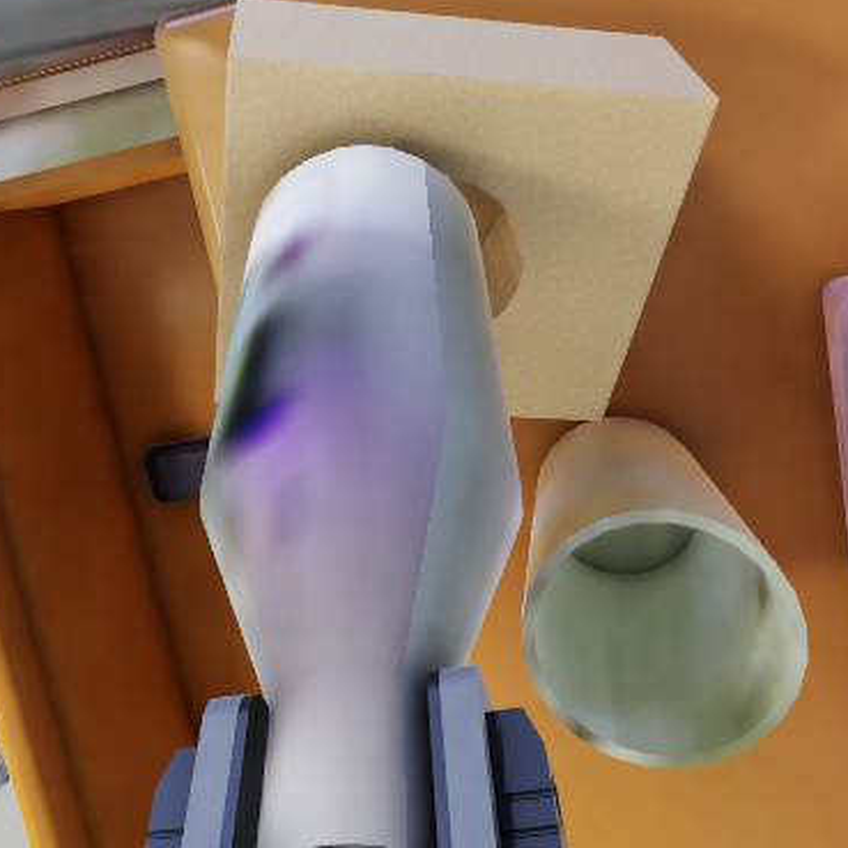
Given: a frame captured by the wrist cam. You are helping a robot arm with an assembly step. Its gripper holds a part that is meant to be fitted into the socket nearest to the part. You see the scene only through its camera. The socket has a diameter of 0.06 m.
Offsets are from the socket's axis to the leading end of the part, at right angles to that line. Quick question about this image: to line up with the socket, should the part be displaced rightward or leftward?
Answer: It should be displaced rightward.
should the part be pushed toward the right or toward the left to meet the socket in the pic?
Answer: toward the right
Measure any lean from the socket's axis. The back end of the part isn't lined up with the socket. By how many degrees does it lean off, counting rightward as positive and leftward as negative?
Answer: -4°
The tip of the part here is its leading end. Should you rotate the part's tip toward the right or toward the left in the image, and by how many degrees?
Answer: Toward the left, 4°
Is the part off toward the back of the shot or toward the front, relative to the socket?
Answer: Toward the front
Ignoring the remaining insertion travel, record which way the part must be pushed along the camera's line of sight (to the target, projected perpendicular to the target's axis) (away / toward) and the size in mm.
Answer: Away, 17.9 mm
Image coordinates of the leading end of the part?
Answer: [365, 231]
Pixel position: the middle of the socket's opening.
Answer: [415, 269]
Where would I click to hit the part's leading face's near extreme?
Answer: [351, 143]
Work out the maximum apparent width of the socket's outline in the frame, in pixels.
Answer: 220 px
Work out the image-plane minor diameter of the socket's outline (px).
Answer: 178 px
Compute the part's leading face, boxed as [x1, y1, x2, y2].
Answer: [266, 142, 465, 310]
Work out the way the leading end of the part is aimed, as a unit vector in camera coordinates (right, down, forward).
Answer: [0.02, -0.57, 0.82]
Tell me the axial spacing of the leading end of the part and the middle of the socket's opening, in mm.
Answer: 5.2 mm
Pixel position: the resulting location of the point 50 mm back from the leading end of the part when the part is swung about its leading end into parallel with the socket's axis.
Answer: [379, 357]
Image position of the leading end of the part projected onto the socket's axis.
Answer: [417, 280]
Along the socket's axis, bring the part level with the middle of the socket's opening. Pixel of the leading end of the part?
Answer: [364, 221]
